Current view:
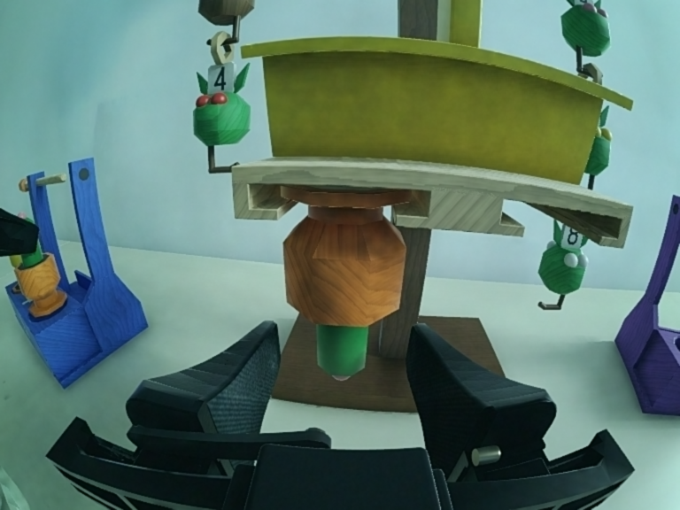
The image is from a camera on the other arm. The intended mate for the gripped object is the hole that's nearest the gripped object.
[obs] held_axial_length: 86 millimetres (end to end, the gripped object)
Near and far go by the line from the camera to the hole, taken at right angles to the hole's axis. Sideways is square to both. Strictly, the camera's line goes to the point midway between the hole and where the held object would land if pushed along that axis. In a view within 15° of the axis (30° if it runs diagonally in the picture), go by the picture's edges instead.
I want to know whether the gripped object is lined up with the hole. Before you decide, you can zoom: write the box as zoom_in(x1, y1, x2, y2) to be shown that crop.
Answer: zoom_in(0, 170, 190, 360)
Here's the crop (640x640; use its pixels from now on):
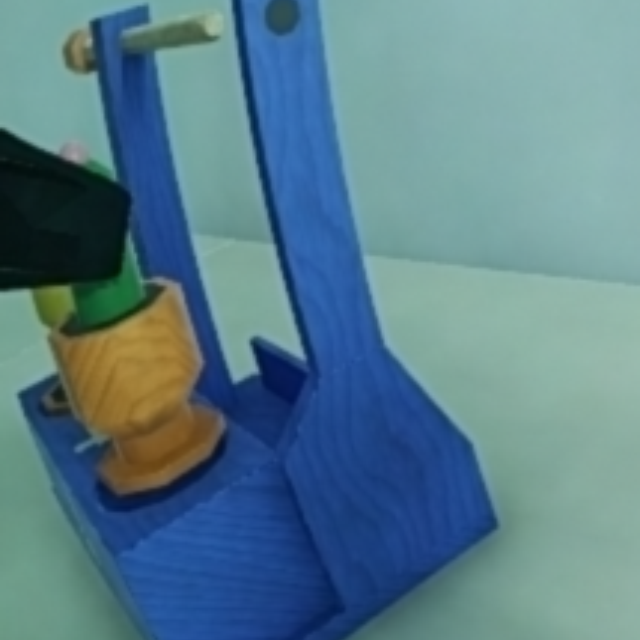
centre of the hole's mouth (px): [159, 464]
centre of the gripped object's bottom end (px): [162, 453]
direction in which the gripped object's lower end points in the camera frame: [-0.02, 0.92, 0.38]
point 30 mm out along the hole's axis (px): [122, 364]
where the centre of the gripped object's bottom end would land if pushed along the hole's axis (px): [166, 463]
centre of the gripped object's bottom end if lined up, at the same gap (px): [155, 454]

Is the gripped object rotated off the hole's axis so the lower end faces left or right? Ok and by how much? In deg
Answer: 0°
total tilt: 0°
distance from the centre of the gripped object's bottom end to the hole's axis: 2.9 mm
